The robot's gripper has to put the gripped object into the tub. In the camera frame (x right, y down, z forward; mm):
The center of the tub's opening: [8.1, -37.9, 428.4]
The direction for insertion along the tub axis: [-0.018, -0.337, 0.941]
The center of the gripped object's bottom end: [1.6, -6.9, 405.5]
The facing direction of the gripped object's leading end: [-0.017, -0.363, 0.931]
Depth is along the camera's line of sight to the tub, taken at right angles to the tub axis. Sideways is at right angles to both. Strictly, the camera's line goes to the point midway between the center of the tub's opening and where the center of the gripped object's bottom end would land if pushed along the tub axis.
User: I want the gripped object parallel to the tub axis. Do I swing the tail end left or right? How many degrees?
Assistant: 0 degrees

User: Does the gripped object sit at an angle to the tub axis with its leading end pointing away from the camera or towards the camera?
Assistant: towards

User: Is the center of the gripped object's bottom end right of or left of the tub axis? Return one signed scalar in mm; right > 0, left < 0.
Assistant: -9.2

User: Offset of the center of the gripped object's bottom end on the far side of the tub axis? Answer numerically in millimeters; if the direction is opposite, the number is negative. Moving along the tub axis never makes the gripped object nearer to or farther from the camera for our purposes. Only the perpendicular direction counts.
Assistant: +20.7
